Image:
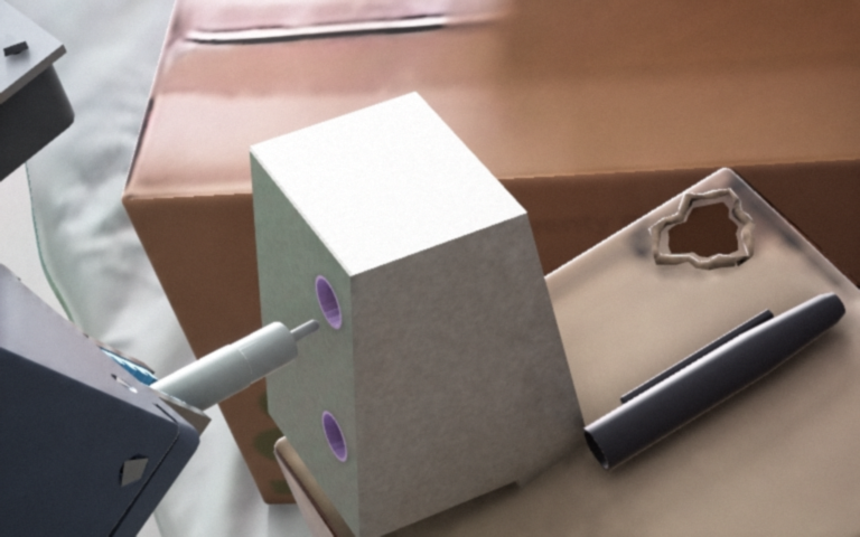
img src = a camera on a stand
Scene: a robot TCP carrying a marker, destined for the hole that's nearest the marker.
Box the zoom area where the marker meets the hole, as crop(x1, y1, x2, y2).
crop(180, 250, 380, 450)
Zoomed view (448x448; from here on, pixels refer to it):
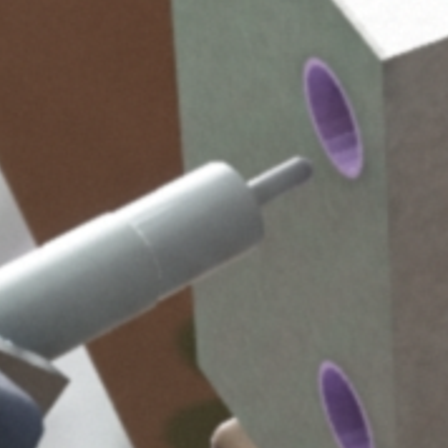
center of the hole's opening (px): [332, 118]
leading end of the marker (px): [309, 165]
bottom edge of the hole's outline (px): [352, 171]
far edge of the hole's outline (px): [316, 124]
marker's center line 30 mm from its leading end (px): [59, 297]
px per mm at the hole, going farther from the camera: 3.4
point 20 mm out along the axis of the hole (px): [138, 188]
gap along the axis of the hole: 3.0 mm
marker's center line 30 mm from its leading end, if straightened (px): [16, 272]
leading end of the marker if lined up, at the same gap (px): [303, 128]
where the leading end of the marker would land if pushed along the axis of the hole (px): [338, 155]
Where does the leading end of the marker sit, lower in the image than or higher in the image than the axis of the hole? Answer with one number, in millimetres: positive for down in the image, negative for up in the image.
3.5
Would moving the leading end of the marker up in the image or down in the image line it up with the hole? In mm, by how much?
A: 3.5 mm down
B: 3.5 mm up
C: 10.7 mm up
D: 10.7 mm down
B
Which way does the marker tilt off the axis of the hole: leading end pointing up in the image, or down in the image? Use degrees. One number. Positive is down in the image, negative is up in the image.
-7
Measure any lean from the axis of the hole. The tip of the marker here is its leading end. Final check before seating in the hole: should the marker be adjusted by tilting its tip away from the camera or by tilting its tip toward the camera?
It should be adjusted by tilting its tip 14° toward the camera.
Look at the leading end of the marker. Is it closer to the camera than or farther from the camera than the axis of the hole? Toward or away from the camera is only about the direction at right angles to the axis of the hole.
farther
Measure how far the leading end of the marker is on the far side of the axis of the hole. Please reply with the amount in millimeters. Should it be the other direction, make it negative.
2.2
